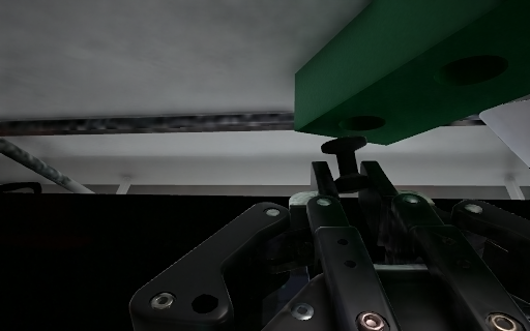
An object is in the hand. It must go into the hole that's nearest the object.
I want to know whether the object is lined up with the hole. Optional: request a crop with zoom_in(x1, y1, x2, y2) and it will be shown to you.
zoom_in(270, 80, 430, 240)
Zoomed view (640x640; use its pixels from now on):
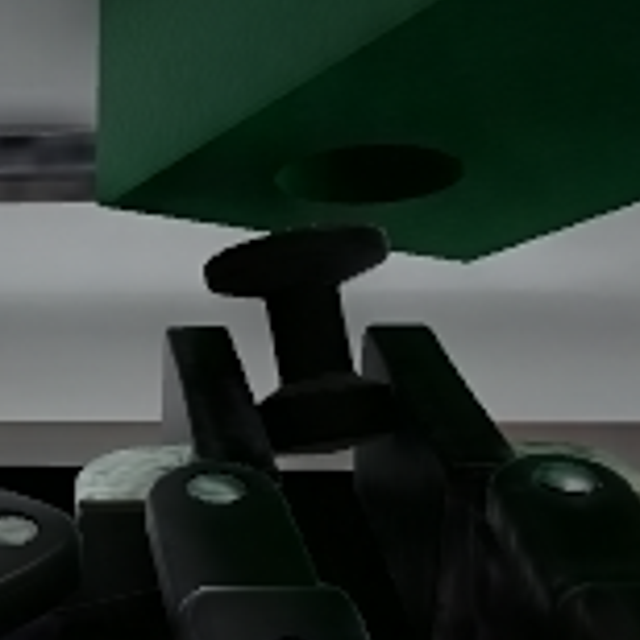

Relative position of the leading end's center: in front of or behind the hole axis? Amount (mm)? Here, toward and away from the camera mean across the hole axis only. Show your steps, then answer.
Leading end at x=292, y=247, hole at x=368, y=176
Gap along the axis ≈ 9.3 mm
Pushed straight in, it lands at x=291, y=166
Its miss has a component of 13.9 px toward the viewer
Scale that way ≈ 2.92 px/mm
Offset = 13.9 / 2.92 = 4.8 mm
Answer: in front, 4.8 mm

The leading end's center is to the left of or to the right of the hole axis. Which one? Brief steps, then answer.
Leading end at x=292, y=247, hole at x=368, y=176
Gap along the axis ≈ 9.3 mm
Pushed straight in, it lands at x=291, y=166
Its miss has a component of 77.3 px to the left
Scale that way ≈ 9.24 px/mm
Offset = 77.3 / 9.24 = 8.4 mm
Answer: left

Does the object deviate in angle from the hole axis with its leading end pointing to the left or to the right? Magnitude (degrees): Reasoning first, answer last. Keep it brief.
Leading end at x=292, y=247
20 mm back along its center line: x=326, y=426
If it were straight, that would be at x=296, y=427
The difference has a component of 30.4 px to the right
At about 9.62 px/mm, that's 30.4 / 9.62 = 3.2 mm
Its rear end leans asin(3.2 / 20) = 9° that way, so its leading end points to the left
Answer: left, 9 deg

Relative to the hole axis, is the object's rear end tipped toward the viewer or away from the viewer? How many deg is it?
away, 5 deg

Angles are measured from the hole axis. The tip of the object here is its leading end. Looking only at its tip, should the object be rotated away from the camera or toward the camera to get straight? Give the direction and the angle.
Away from the camera, 5°

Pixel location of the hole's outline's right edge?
x=465, y=171

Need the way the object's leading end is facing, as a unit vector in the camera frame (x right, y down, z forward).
[-0.14, -0.97, 0.17]

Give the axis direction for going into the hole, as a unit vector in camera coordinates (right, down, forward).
[0.03, -0.98, 0.22]

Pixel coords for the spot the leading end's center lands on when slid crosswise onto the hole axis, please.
x=371, y=256
